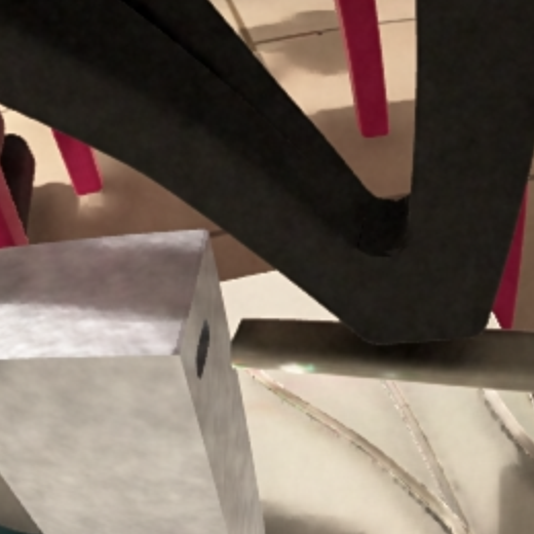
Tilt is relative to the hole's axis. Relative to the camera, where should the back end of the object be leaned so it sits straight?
Away from the camera

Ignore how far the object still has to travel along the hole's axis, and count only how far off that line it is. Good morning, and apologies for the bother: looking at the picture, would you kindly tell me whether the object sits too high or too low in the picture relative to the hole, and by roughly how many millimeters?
Too high, by 0.7 mm
